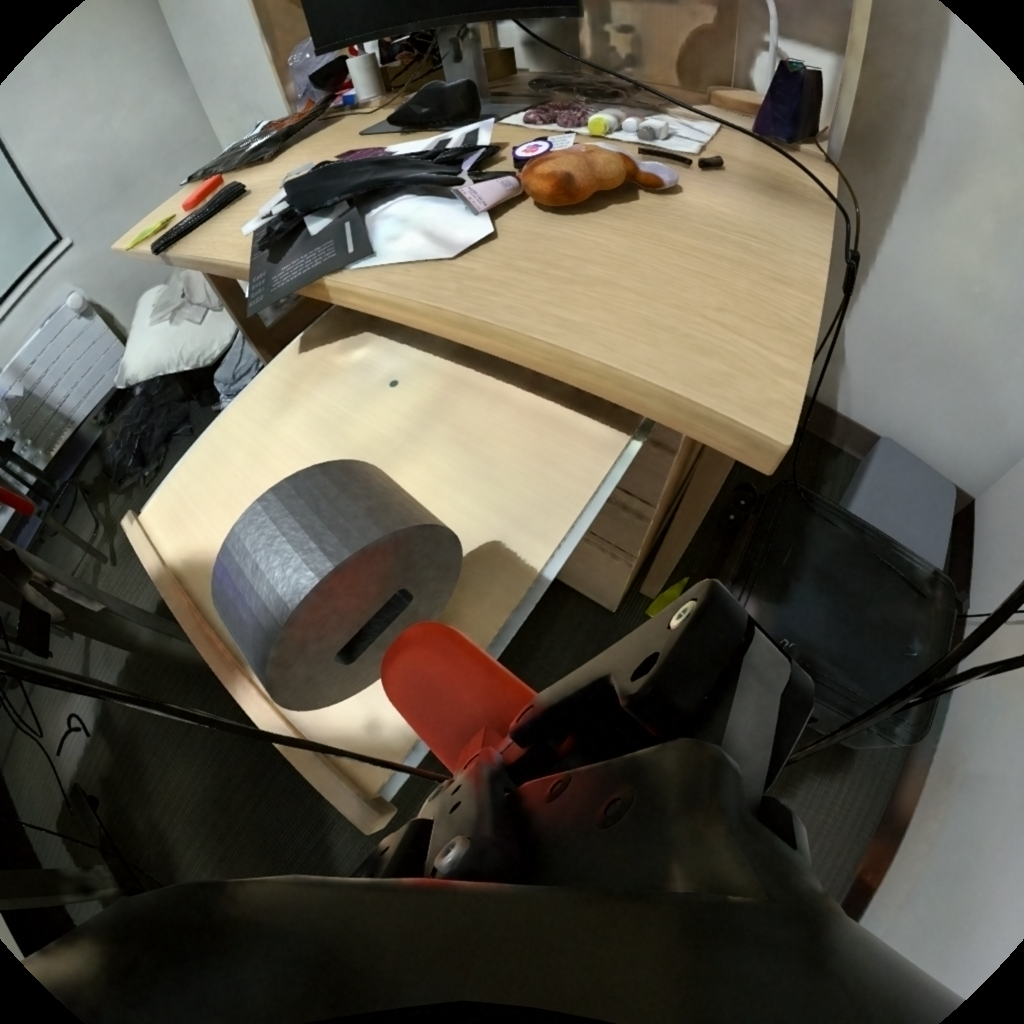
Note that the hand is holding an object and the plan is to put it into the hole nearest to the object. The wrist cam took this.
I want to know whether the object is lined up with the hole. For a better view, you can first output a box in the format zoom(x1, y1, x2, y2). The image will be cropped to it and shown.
zoom(290, 520, 540, 770)
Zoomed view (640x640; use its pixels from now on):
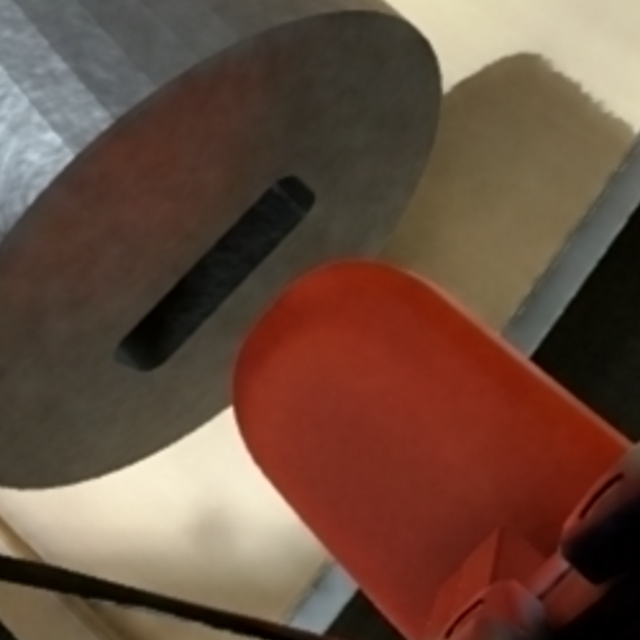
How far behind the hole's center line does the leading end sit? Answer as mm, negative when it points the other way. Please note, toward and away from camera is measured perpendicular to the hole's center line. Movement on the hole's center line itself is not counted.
-2.0
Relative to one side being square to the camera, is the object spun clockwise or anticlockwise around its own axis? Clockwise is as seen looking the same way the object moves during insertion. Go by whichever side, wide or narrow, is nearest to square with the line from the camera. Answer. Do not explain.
anticlockwise
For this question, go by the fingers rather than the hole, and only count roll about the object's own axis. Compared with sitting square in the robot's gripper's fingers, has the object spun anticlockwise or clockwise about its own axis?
anticlockwise
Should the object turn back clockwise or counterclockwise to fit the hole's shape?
clockwise
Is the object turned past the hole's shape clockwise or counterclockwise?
counterclockwise
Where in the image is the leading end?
(283, 310)
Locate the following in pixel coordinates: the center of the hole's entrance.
(216, 276)
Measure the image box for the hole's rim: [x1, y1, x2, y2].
[114, 177, 315, 371]
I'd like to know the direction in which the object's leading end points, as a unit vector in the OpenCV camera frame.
[-0.73, -0.56, 0.40]
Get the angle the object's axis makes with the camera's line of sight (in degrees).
67°
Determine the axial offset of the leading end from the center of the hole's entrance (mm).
12.7 mm
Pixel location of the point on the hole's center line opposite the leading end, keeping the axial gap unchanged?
(268, 331)
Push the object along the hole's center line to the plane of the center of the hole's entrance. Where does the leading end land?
(230, 255)
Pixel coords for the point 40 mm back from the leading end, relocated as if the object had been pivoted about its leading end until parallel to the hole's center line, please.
(472, 495)
